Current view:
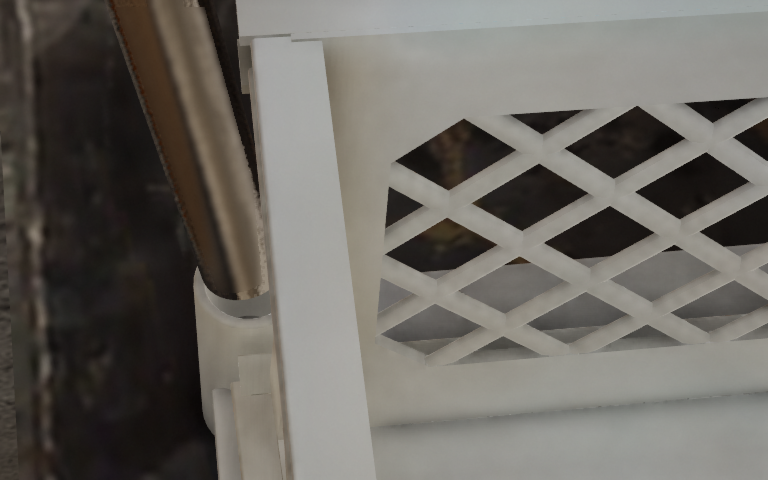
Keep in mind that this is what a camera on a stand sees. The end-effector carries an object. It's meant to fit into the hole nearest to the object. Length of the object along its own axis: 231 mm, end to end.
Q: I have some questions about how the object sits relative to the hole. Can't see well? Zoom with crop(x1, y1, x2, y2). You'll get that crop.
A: crop(90, 100, 420, 430)
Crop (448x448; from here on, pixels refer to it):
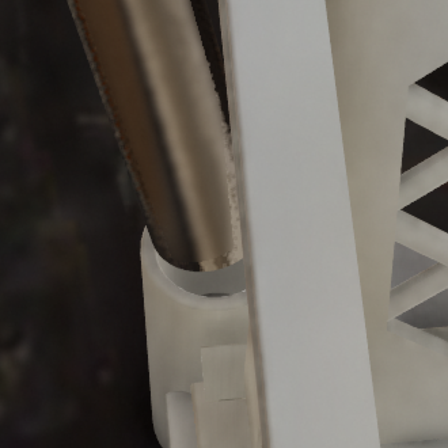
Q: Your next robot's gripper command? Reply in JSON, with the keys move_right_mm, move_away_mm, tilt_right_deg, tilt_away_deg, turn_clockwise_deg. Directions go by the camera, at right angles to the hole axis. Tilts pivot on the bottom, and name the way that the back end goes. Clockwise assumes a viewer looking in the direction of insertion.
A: {"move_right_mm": 0.9, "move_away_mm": 2.3, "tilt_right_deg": 10, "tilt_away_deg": -6, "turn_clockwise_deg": 0}
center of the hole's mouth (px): (215, 244)
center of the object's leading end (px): (208, 223)
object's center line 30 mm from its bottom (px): (162, 79)
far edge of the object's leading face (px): (208, 177)
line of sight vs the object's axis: 38°
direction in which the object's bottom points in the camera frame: [0.12, 0.60, 0.79]
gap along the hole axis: 9.3 mm
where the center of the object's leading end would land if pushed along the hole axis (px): (208, 259)
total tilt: 12°
